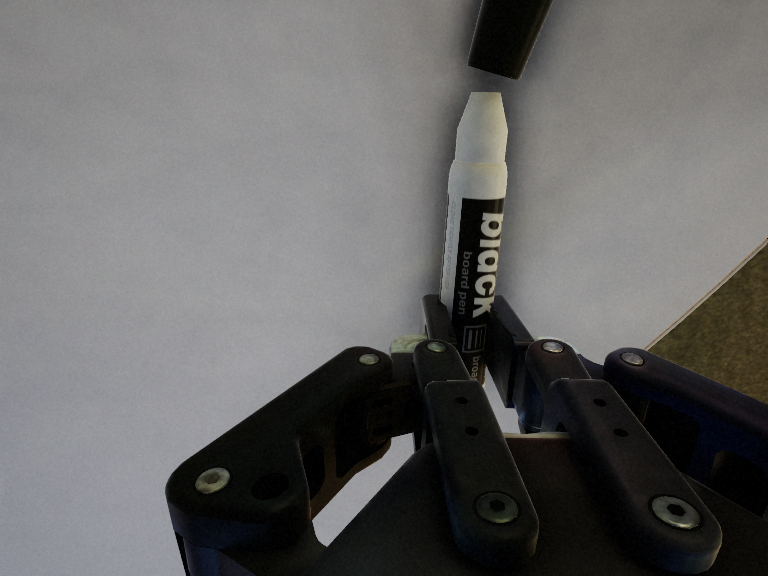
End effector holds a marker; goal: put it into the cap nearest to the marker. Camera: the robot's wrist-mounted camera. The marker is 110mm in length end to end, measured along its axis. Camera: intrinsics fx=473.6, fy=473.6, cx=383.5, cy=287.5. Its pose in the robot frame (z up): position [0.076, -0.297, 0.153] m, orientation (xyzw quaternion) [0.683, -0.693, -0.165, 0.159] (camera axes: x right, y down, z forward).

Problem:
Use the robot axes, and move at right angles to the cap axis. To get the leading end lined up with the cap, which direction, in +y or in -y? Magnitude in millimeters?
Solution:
0.0 mm

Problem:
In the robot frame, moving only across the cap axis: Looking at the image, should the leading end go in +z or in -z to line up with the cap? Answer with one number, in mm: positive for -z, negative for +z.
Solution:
0.0

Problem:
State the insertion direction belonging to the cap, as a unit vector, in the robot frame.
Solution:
[0.96, -0.27, 0.00]

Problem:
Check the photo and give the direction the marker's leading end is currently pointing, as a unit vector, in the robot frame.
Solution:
[0.99, -0.04, -0.10]

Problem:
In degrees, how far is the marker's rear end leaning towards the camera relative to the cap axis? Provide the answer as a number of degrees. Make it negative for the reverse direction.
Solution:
3

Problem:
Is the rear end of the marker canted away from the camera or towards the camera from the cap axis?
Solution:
Towards

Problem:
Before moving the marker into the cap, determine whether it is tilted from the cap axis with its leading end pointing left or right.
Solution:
Left
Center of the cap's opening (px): (493, 71)
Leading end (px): (485, 92)
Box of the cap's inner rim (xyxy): [467, 64, 518, 79]
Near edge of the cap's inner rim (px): (493, 71)
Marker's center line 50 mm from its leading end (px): (469, 261)
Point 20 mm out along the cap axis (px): (468, 143)
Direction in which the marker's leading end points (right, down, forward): [0.03, -0.93, -0.36]
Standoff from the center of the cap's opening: 5.5 mm
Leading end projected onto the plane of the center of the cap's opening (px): (492, 71)
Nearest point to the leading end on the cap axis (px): (486, 92)
